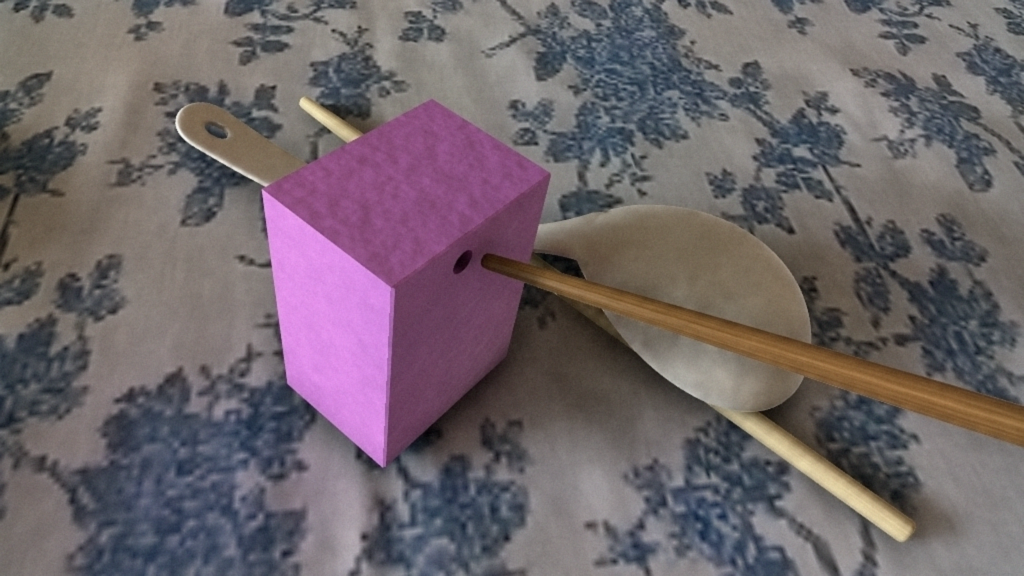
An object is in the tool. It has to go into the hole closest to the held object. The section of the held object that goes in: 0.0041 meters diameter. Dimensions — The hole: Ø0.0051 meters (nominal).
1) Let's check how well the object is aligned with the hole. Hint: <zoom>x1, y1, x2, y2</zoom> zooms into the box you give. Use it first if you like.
<zoom>450, 180, 620, 350</zoom>
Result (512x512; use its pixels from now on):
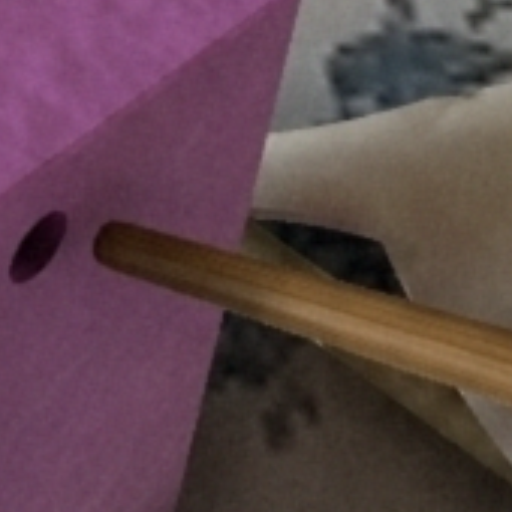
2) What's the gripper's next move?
Swing the object's back end 17 degrees down in the image, pivoting on its leading end. Move the object 2.5 mm down in the image and 3.7 mm towards the camera. Then guide it straight in.
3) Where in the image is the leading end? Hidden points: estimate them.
(100, 240)
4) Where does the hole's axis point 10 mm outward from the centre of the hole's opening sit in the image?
(168, 340)
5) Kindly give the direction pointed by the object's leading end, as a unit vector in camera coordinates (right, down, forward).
[-0.91, -0.29, 0.31]
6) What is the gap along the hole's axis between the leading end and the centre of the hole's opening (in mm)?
1.5 mm
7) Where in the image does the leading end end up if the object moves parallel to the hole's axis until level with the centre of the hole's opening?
(82, 227)
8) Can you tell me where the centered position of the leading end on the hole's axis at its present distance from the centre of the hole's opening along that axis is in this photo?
(57, 260)
